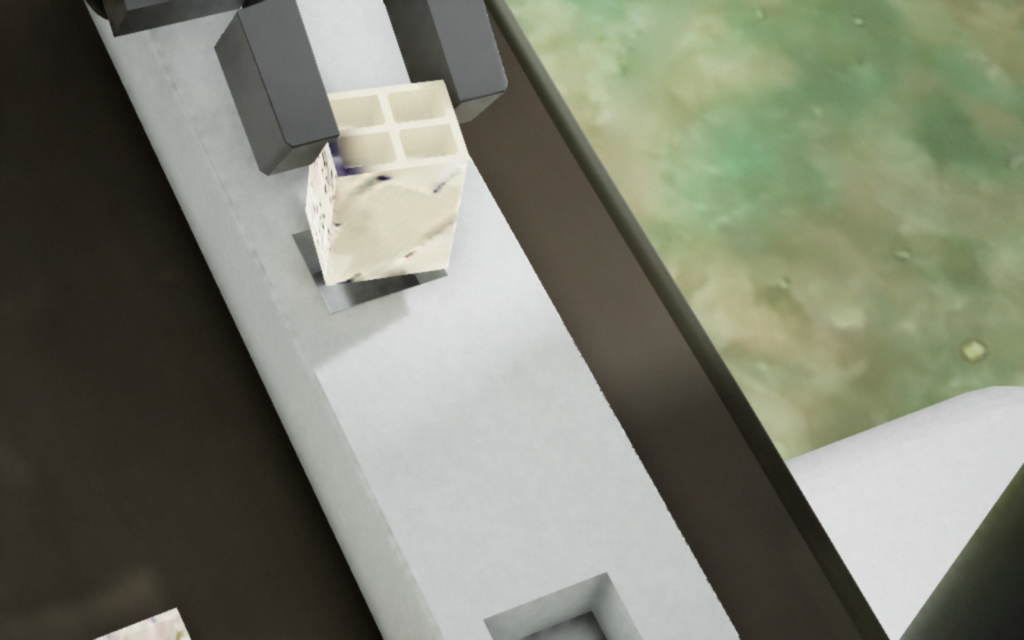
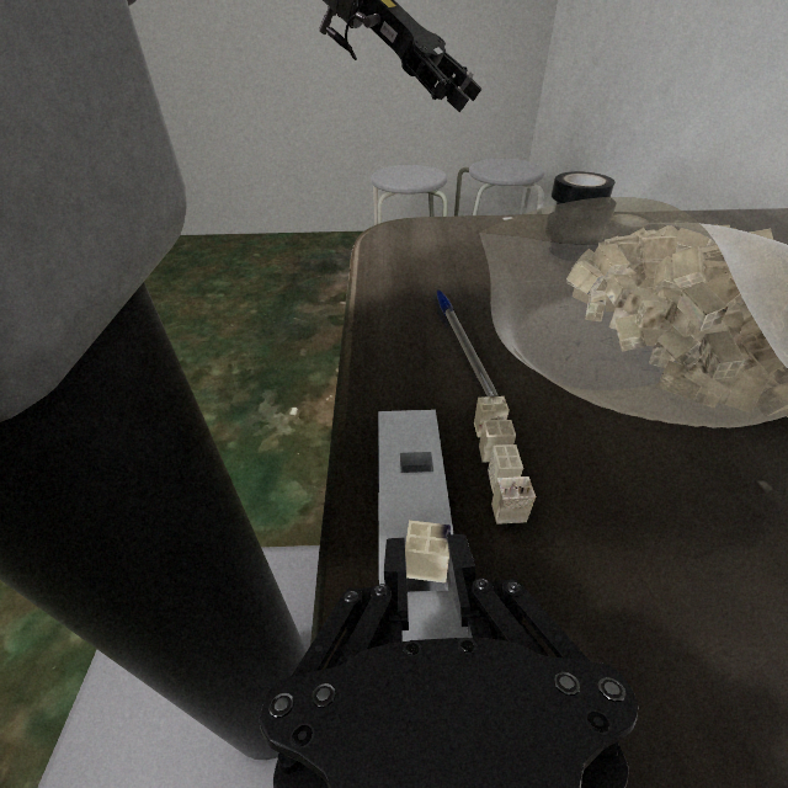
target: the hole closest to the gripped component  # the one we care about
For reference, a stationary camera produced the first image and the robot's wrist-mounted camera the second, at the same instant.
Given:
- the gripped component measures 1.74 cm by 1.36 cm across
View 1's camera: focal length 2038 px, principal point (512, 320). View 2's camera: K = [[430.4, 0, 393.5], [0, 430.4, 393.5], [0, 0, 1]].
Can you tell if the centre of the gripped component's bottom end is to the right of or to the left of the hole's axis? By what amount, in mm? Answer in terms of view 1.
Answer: Right, 0.7 mm
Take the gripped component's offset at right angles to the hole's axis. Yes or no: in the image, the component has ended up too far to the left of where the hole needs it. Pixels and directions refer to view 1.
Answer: No
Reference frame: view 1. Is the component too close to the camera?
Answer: Yes.
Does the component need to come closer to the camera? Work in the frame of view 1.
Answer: No.
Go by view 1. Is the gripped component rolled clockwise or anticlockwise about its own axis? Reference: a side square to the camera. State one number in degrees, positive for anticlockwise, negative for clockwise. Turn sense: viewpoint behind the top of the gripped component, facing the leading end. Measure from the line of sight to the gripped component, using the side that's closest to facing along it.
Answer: 20
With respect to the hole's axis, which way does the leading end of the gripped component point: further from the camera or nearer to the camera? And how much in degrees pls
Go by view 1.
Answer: Nearer, 1°
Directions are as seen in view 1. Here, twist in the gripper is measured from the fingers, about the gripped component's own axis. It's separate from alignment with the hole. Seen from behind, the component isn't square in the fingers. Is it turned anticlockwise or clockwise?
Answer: clockwise
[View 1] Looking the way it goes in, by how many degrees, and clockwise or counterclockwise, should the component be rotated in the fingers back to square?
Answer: It should be rotated 9° counterclockwise back to square.
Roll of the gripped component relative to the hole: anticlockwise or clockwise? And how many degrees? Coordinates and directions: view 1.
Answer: Clockwise, 10°
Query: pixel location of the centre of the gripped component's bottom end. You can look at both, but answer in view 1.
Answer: (376, 237)
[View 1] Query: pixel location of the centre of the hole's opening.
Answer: (369, 255)
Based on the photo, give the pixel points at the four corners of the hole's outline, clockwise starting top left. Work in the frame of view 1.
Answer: (291, 234), (407, 199), (448, 275), (330, 313)
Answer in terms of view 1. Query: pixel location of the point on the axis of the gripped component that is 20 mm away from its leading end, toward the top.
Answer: (389, 146)
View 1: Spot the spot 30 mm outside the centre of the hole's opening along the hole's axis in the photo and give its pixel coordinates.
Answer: (386, 122)
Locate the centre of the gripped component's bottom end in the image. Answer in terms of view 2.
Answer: (426, 564)
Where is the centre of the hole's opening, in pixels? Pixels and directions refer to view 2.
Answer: (426, 575)
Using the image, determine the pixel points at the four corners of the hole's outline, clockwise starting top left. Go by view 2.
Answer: (405, 560), (444, 559), (448, 590), (407, 591)
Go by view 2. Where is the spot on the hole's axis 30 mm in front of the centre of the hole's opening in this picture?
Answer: (429, 541)
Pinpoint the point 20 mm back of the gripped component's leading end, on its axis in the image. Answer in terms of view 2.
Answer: (428, 542)
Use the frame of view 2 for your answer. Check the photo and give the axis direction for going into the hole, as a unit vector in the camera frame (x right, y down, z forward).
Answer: [0.01, 0.74, 0.67]
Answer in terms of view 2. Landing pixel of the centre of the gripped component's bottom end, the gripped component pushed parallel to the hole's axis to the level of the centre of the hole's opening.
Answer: (426, 571)
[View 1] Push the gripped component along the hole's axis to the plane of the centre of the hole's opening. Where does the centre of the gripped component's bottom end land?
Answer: (373, 263)
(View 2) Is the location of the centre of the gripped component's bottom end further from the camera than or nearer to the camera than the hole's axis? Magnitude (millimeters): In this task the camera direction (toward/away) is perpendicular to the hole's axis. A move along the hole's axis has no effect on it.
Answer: Further, 1.6 mm
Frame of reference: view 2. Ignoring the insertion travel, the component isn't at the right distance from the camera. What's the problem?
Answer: It's too far from the camera.
